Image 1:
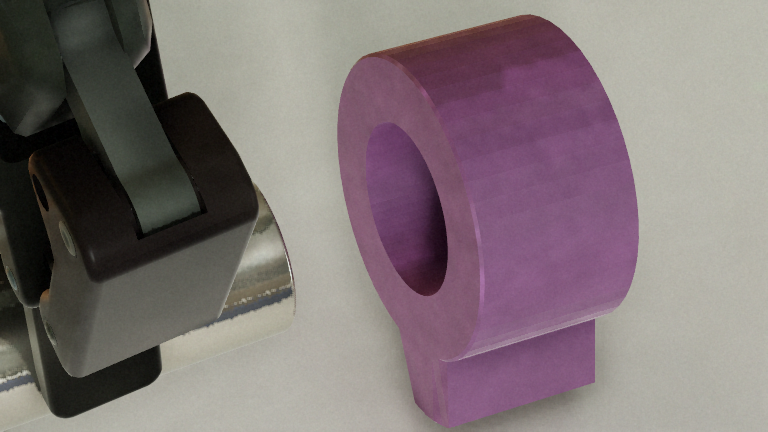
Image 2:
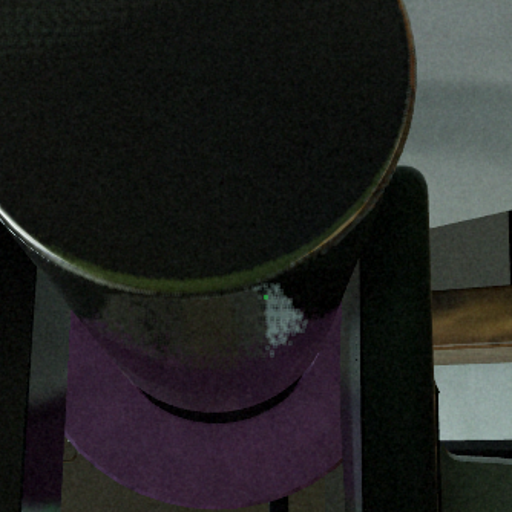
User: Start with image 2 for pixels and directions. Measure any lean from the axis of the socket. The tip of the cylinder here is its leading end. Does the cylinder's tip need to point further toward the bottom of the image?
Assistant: No

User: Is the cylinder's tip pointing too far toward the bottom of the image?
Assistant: Yes
